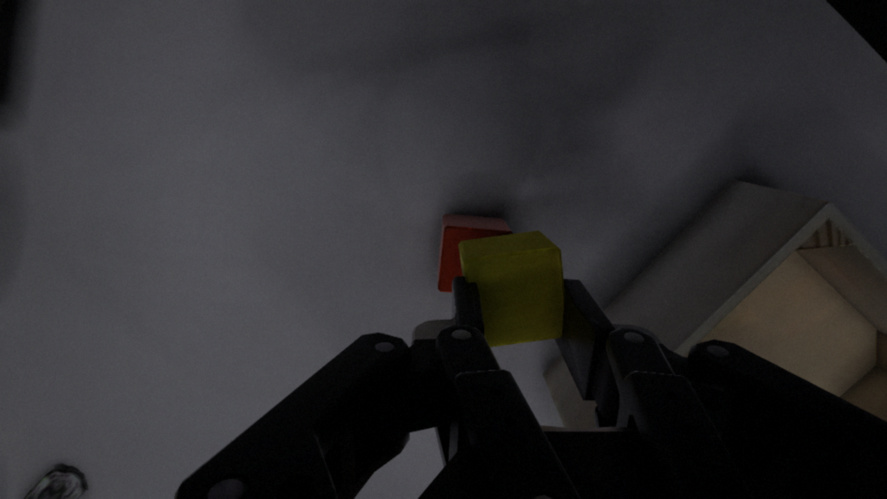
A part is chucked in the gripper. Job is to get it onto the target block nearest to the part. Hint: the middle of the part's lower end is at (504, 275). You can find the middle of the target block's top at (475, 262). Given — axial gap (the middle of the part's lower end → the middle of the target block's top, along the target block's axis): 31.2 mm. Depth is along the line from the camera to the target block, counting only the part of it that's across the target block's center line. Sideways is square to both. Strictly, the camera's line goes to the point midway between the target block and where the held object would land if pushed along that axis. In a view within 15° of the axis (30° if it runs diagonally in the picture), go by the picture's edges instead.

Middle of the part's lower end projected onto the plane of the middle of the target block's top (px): (494, 252)
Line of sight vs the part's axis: 18 degrees
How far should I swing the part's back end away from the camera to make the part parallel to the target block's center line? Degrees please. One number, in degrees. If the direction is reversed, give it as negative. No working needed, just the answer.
1
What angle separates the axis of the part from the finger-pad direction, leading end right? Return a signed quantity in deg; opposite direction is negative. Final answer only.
0
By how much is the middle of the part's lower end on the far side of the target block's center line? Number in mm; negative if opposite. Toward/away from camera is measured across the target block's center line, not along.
-1.1
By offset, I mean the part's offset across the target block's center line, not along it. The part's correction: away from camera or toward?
Away from the camera.
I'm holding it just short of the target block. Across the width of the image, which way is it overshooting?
To the right.
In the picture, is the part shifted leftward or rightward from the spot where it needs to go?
It's shifted rightward.
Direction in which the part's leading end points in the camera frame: [-0.03, -0.23, 0.97]
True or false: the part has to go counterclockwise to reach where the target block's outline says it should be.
False.
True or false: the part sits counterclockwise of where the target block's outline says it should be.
True.
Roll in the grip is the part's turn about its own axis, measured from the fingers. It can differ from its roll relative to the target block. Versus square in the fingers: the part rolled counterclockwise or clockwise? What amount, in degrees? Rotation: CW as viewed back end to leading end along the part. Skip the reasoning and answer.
Counterclockwise, 9 degrees
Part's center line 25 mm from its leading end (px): (515, 296)
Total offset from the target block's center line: 8.9 mm
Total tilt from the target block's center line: 2 degrees
